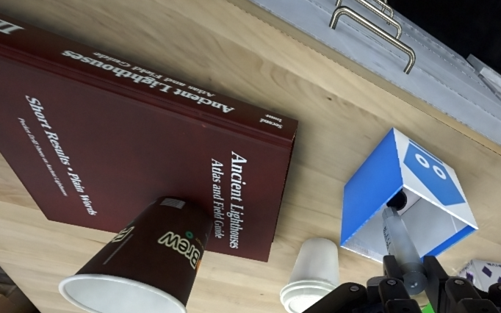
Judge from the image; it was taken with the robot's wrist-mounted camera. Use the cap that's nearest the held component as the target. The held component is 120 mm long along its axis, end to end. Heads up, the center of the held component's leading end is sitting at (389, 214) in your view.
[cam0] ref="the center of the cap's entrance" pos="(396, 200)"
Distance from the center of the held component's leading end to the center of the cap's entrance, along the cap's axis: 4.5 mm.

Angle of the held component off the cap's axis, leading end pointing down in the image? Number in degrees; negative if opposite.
-14
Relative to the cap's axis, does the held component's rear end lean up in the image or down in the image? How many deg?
Down, 14°
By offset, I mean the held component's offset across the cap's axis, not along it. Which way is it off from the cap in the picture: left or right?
Left
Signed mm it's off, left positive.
7.0 mm
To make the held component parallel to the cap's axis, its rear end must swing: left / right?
Left
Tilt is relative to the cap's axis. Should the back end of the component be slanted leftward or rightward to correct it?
It should be slanted leftward.
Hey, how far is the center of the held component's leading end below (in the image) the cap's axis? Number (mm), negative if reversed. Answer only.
14.0
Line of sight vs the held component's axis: 21°
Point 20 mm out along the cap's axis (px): (398, 201)
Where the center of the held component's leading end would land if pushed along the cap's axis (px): (389, 213)
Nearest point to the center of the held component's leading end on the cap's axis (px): (396, 200)
